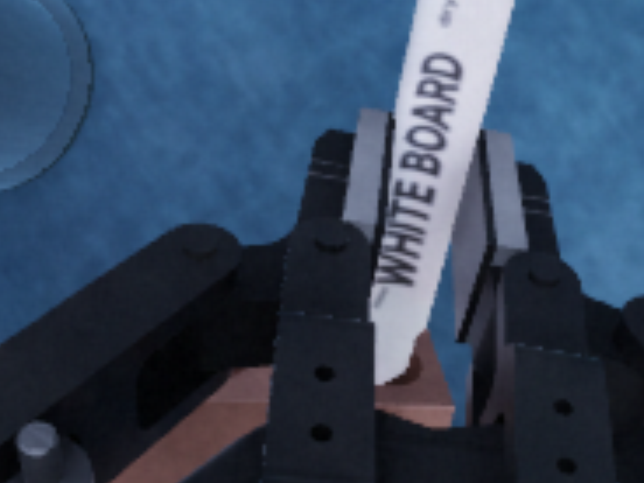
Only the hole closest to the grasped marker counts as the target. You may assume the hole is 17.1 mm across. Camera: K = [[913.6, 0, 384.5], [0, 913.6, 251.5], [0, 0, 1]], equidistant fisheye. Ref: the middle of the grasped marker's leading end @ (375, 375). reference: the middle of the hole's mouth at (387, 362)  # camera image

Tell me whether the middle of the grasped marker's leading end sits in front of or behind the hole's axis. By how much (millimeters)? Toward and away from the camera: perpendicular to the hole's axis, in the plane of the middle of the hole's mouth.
7.3 mm in front

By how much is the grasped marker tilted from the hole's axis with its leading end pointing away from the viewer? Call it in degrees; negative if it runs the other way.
+7.2
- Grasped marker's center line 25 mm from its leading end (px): (395, 293)
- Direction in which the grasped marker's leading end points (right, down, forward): [-0.17, 0.77, 0.61]
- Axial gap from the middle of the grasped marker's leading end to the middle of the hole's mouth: 1.2 mm
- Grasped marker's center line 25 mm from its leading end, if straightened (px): (396, 284)
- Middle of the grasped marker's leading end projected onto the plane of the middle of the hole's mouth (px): (374, 379)
